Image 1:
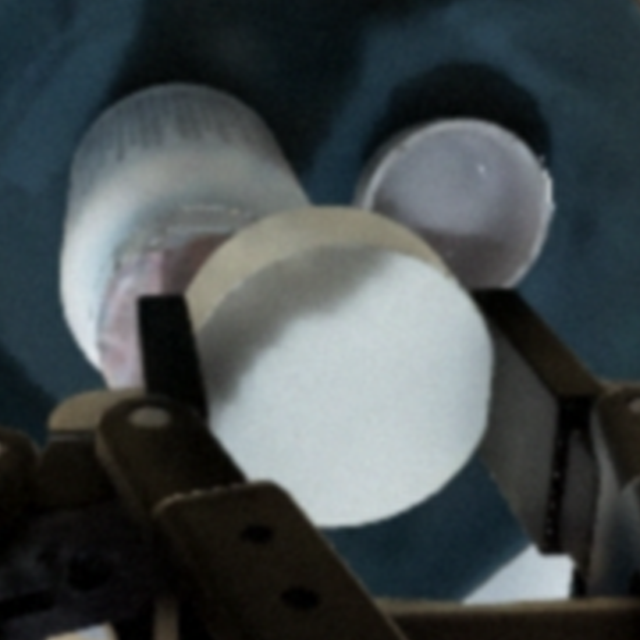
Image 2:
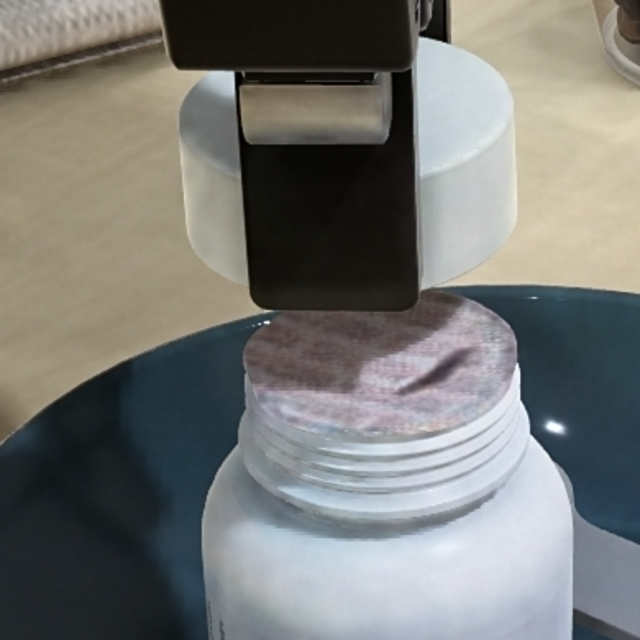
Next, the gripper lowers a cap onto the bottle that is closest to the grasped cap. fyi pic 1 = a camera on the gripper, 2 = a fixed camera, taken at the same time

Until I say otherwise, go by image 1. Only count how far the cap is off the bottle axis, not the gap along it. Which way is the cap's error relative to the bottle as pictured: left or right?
Right
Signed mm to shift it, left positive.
16.3 mm
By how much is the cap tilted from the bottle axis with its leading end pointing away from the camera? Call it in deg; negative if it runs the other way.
1
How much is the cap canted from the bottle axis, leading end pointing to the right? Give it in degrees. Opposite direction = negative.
0
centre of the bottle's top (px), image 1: [209, 340]
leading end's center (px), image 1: [318, 342]
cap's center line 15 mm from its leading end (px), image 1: [337, 386]
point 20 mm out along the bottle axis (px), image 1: [220, 398]
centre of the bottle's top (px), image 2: [379, 355]
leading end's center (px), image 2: [352, 217]
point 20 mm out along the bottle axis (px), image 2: [374, 222]
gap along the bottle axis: 11.7 mm
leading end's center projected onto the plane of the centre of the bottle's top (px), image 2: [355, 293]
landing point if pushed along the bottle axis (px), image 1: [305, 312]
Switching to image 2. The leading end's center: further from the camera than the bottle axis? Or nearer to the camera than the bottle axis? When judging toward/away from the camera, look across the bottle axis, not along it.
further
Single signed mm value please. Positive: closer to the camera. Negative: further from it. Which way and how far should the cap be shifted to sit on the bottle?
16.1
